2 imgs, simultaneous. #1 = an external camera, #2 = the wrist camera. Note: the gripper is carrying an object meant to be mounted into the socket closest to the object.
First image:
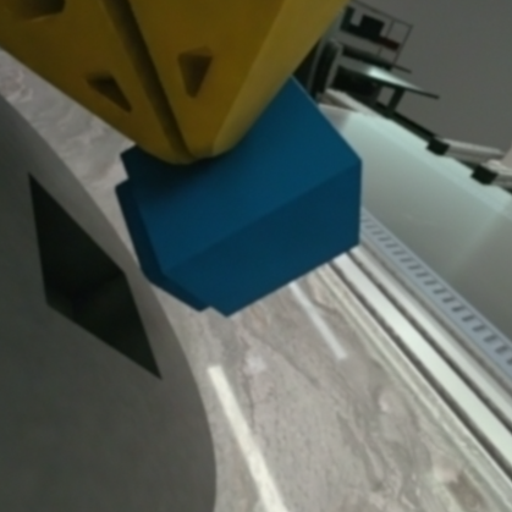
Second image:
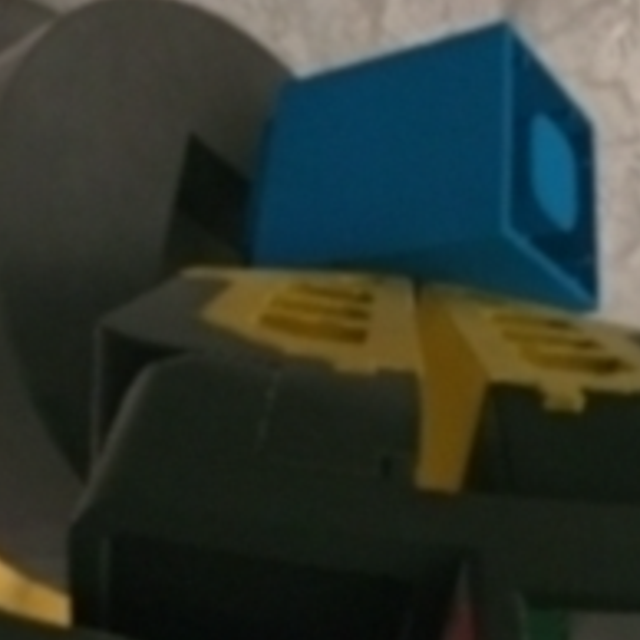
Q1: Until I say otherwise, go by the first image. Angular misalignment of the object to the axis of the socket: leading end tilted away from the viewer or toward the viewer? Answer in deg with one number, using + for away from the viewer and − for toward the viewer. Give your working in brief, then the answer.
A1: If it were straight, the object would be seen about 84° from end-on
It's seen about 74° from end-on
Its rear end leans 84 - 74 = 10° toward the viewer, so its leading end points away from the viewer
Final answer: 10

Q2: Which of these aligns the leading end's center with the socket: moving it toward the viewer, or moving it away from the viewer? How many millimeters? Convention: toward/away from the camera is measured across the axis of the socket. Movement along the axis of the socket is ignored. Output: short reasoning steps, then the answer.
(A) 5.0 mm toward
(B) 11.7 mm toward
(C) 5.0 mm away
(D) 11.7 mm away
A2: The first image: leading end at (160, 253), socket at (99, 282)
The second image: leading end at (302, 222), socket at (248, 276)
Let g be the gap along the axis, d the offset away from the first image's camera, and s the offset downward in the first image
s ≈ 0.7 mm
In the first image it looks 14.3 mm out along the axis: 0.96 g + 0.28 d = 14.3
In the second image it looks -5.0 mm across the axis (down is positive): -1.0 d - 0.05 s = -5.0
Solving: g = 13.4 mm, d = 5.0 mm
Final answer: A

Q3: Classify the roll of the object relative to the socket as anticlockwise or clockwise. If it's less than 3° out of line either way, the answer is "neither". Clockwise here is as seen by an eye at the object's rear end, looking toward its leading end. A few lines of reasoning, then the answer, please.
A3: Across its leading end, its midline runs from (145, 212) to (178, 301)
Matched to the socket, that would run from (150, 217) to (172, 297)
So it's rolled about 9° anticlockwise
Final answer: anticlockwise
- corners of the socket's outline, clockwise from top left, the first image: (27, 170), (124, 272), (162, 381), (46, 304)
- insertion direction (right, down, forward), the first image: [-0.86, 0.49, -0.12]
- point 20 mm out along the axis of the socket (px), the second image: (345, 239)
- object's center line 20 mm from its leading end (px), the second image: (412, 201)
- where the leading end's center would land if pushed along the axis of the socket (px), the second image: (238, 247)
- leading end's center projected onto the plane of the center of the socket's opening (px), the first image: (107, 282)

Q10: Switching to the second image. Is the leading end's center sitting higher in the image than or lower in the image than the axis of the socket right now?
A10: higher

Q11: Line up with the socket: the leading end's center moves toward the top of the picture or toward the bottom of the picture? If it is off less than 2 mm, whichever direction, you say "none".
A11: down
